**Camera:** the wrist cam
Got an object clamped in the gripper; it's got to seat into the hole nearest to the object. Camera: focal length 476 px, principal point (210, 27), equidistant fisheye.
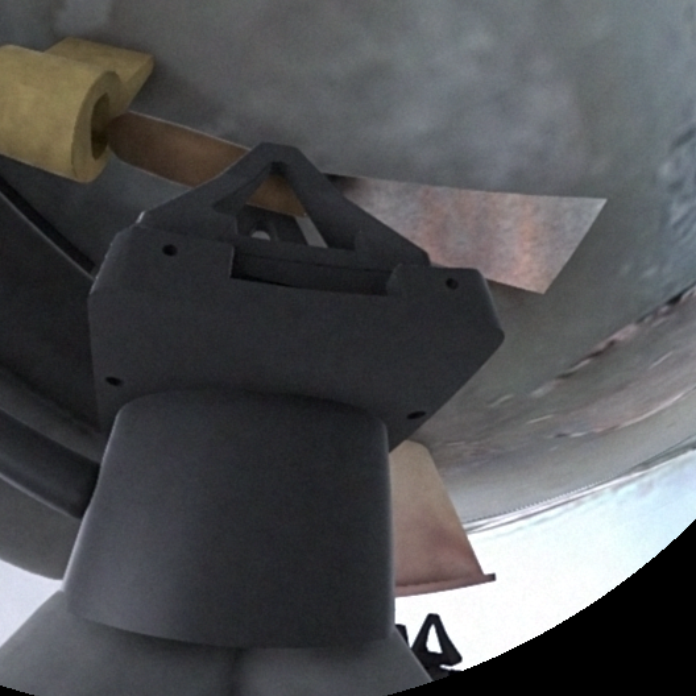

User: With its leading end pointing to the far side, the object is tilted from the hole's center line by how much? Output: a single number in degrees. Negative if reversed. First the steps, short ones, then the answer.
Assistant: If it were straight, the object would be seen about 70° from end-on
It's seen about 64° from end-on
Its rear end leans 70 - 64 = 6° to the near side, so its leading end points to the far side
Answer: 6
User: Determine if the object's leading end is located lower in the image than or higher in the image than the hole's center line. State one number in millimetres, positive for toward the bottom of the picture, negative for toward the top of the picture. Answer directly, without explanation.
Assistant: 0.7
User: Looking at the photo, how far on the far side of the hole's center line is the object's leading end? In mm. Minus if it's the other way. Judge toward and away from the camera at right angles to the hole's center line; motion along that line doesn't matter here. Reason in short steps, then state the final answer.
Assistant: Leading end at (112, 132), hole at (100, 127)
Gap along the axis ≈ 0.8 mm
Pushed straight in, it lands at (111, 132)
Its miss has a component of 11.3 px to the far side
Scale that way ≈ 0.92 px/mm
Offset = 11.3 / 0.92 = 12.3 mm
Answer: 12.3
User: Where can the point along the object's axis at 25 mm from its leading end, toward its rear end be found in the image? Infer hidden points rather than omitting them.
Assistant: (170, 152)
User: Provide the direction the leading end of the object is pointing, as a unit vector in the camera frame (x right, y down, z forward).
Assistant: [-0.93, -0.22, 0.31]
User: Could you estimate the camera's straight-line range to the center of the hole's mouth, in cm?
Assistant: 17.8 cm
